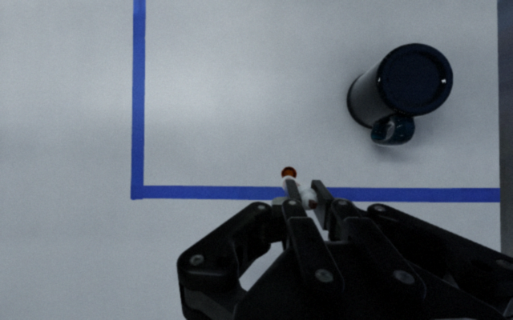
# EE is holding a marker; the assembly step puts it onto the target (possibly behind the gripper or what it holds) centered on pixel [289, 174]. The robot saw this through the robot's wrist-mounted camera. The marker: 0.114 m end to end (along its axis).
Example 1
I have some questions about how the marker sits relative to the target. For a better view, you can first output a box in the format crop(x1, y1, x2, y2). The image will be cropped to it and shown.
crop(230, 140, 330, 240)
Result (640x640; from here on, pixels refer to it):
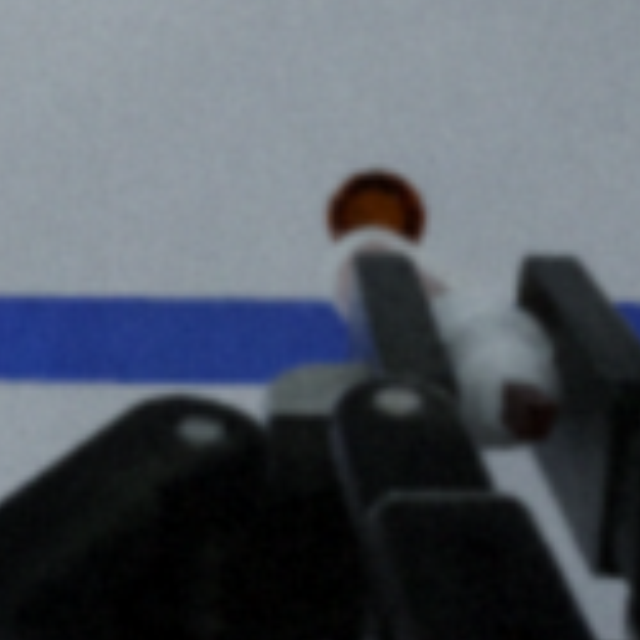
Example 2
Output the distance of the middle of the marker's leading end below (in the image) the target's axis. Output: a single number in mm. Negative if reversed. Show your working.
Leading end at (372, 275), target at (379, 220)
Gap along the axis ≈ 4.3 mm
Pushed straight on, it lands at (370, 273)
Its miss has a component of 53.0 px toward the bottom of the picture
Scale that way ≈ 5.43 px/mm
Offset = 53.0 / 5.43 = 9.8 mm
So: +9.8
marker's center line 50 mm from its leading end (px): (422, 319)
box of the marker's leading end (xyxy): [323, 227, 420, 323]
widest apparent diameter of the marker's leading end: 97 px
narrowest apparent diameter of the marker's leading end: 96 px
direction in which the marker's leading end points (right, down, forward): [0.01, -0.02, 1.00]
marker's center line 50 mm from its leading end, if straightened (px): (405, 310)
